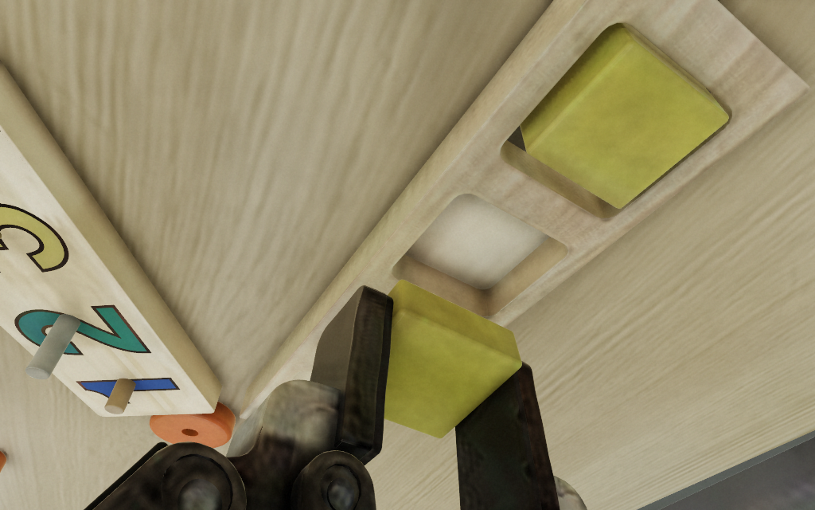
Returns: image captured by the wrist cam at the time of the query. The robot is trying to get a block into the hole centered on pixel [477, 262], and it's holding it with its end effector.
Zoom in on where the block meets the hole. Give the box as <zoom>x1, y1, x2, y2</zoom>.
<zoom>210, 0, 710, 500</zoom>
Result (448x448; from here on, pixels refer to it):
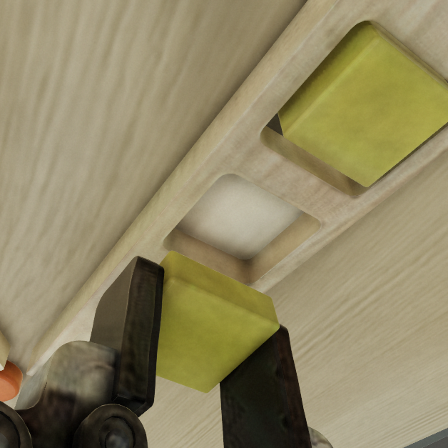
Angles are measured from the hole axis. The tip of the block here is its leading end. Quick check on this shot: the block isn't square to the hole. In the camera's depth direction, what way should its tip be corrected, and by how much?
Toward the camera, 8°
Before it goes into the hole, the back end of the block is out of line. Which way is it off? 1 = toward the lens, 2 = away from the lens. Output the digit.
1
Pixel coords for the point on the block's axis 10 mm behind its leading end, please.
(191, 341)
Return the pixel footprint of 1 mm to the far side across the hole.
2.1
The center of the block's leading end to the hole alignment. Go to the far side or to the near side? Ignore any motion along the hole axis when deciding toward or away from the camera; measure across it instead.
Far side
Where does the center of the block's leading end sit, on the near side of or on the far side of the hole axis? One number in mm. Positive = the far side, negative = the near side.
-8
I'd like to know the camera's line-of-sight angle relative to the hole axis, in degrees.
46°
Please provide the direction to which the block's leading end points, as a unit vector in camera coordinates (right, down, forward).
[-0.03, -0.59, 0.81]
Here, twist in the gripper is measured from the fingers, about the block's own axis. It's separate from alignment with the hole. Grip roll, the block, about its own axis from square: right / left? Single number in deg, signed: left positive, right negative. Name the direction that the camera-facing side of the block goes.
0
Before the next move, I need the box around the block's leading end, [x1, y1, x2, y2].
[108, 247, 273, 363]
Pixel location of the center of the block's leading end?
(189, 311)
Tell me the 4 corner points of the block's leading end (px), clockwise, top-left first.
(170, 247), (273, 296), (204, 363), (108, 325)
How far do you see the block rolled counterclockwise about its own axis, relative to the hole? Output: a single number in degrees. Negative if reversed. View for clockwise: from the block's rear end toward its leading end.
0
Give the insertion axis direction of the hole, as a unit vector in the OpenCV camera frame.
[0.02, -0.71, 0.71]
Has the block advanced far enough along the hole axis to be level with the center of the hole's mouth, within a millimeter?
No
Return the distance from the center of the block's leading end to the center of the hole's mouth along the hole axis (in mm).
34 mm
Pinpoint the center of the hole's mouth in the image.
(239, 235)
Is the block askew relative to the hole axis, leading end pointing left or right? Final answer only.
Left
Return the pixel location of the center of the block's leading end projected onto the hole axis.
(249, 326)
